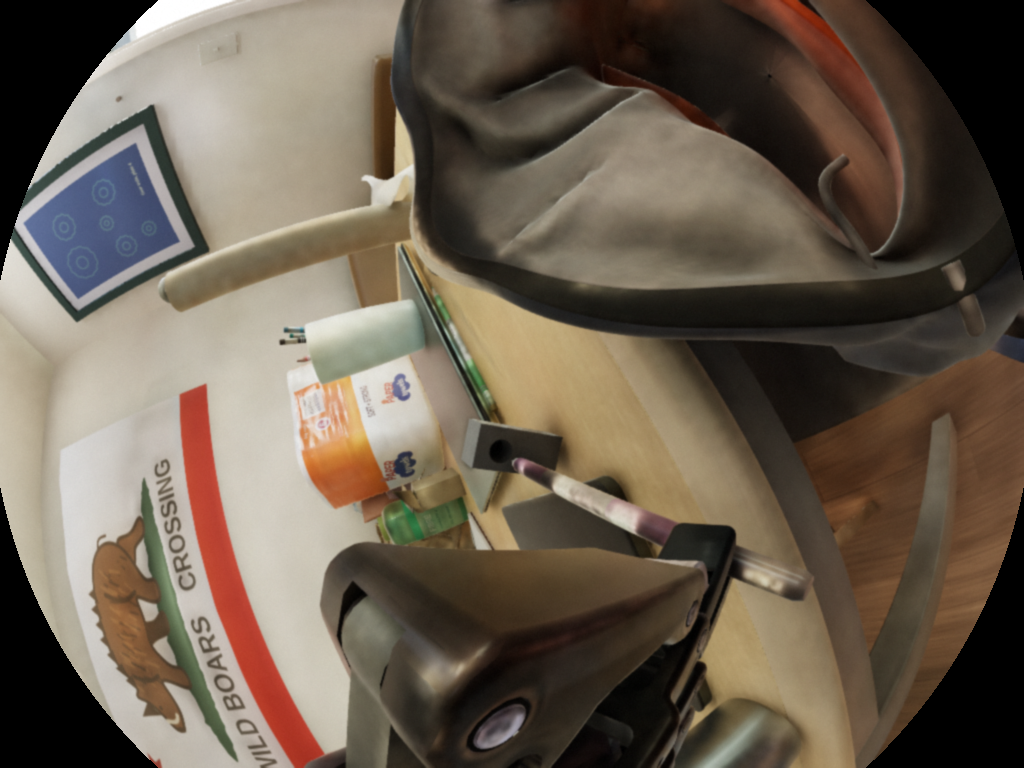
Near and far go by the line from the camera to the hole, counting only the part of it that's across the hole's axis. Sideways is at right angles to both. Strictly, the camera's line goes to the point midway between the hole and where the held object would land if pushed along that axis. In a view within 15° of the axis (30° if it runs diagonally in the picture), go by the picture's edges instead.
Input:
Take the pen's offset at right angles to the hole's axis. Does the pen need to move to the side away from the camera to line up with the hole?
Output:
No
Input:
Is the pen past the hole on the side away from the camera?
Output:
Yes
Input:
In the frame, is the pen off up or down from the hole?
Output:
down
